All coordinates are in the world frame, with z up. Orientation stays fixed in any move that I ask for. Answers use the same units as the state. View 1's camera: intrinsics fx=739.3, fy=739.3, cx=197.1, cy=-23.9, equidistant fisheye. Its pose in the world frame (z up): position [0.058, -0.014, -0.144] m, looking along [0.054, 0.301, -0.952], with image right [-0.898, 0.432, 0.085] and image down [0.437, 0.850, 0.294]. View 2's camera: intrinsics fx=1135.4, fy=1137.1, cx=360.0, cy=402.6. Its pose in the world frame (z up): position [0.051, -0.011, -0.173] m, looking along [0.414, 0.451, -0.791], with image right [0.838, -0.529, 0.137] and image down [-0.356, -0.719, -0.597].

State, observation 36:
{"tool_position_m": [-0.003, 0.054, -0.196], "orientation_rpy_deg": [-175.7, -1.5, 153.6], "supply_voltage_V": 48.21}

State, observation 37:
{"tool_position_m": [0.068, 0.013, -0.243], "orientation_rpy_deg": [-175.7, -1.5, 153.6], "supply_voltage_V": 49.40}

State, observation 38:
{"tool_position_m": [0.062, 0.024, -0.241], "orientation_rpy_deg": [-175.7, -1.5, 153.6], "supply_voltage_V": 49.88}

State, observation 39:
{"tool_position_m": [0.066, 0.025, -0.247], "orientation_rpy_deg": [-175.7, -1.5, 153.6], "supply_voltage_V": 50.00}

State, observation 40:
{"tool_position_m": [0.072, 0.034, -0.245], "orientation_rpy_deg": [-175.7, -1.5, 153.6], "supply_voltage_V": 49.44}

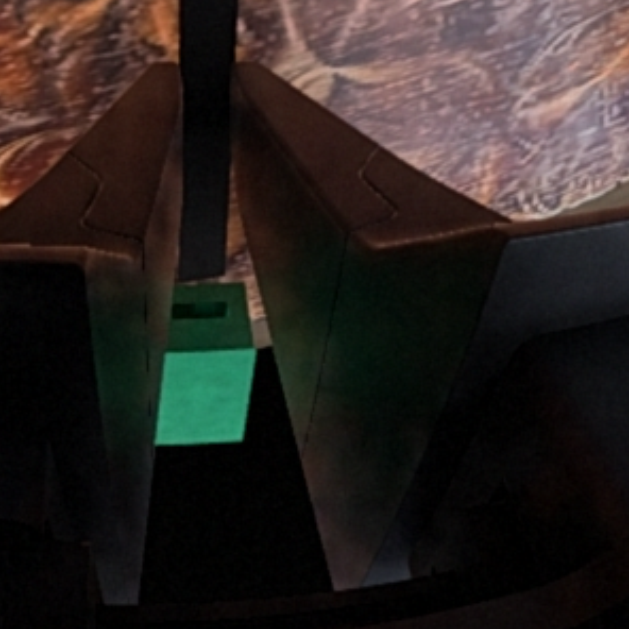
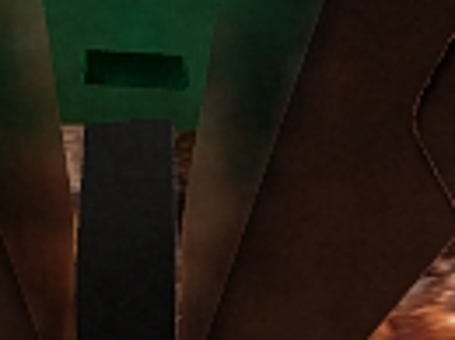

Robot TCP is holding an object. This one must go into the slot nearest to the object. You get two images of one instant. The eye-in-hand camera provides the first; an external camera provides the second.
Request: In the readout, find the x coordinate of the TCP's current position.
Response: 0.072 m

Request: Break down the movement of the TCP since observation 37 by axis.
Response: [0.004, 0.021, -0.002]

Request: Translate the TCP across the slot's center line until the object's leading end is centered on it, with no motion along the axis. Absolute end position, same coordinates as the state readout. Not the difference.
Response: [0.073, 0.034, -0.243]

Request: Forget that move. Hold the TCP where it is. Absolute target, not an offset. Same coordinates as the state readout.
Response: [0.072, 0.034, -0.245]
